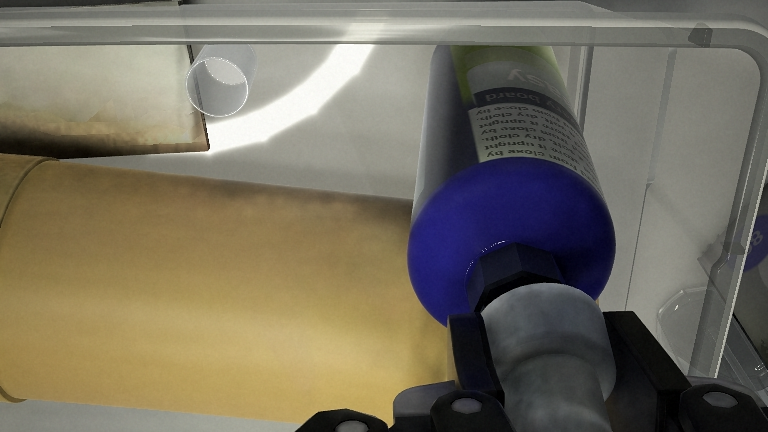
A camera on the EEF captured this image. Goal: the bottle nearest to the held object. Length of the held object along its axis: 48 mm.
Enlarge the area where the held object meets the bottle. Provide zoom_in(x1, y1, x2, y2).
zoom_in(380, 142, 670, 432)
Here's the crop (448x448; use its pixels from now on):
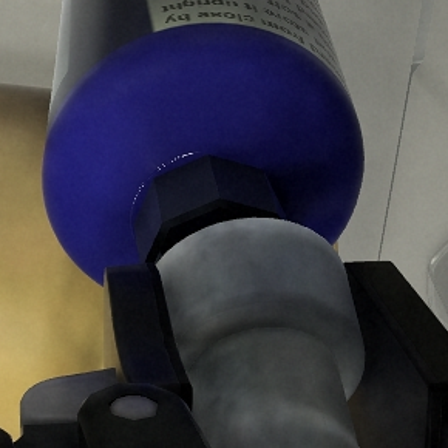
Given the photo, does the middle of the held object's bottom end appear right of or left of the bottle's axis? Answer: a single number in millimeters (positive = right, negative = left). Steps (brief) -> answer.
Leading end at (243, 293), bottle at (220, 264)
Gap along the axis ≈ 7.3 mm
Pushed straight on, it lands at (235, 261)
Its miss has a component of 14.7 px right
Scale that way ≈ 7.03 px/mm
Offset = 14.7 / 7.03 = 2.1 mm
=> 2.1
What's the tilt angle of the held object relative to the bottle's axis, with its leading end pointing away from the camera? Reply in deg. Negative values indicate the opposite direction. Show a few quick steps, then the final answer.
Leading end at (243, 293)
20 mm back along its center line: (272, 404)
If it were straight, that would be at (271, 393)
The difference has a component of 12.4 px away from the camera
At about 6.03 px/mm, that's 12.4 / 6.03 = 2.1 mm
Its rear end leans asin(2.1 / 20) = 6° that way, so its leading end points toward the camera
=> -6
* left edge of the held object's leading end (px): (145, 315)
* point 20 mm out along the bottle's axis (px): (244, 356)
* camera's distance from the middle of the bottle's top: 17.9 cm
